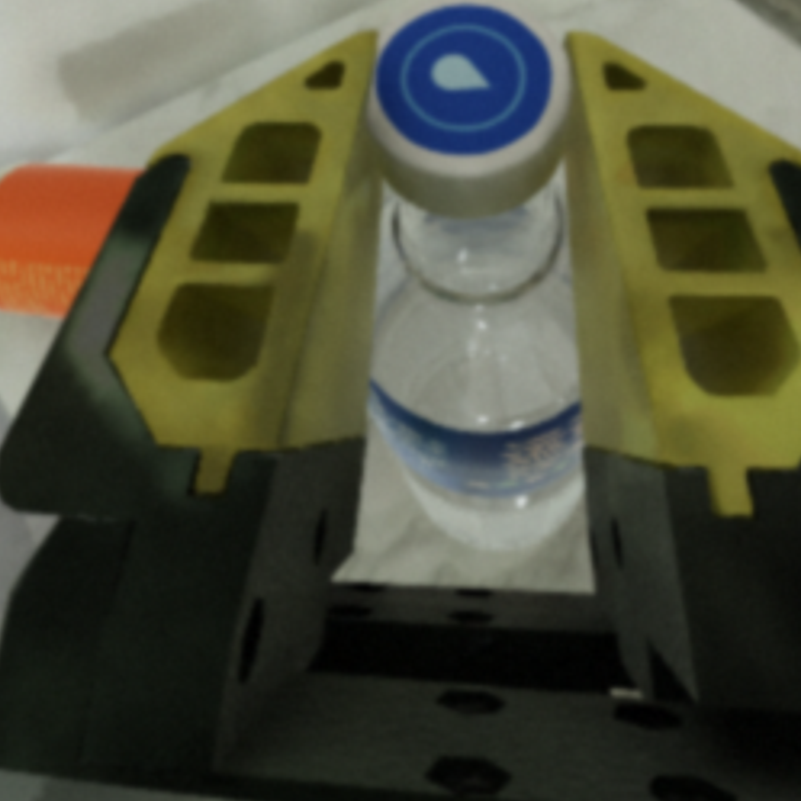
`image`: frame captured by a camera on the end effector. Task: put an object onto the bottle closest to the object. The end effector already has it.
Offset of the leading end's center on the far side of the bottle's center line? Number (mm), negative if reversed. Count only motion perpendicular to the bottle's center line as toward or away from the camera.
3
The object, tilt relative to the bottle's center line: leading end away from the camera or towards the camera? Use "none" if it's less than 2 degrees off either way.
away
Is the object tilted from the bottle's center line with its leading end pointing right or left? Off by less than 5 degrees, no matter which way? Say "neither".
neither
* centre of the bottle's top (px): [473, 175]
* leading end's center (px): [466, 125]
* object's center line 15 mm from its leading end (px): [462, 76]
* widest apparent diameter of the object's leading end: 198 px
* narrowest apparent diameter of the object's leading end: 175 px
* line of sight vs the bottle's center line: 33 degrees
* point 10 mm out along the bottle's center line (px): [470, 140]
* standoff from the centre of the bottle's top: 10 mm
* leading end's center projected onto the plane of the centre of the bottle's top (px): [469, 162]
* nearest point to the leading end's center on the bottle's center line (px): [470, 139]
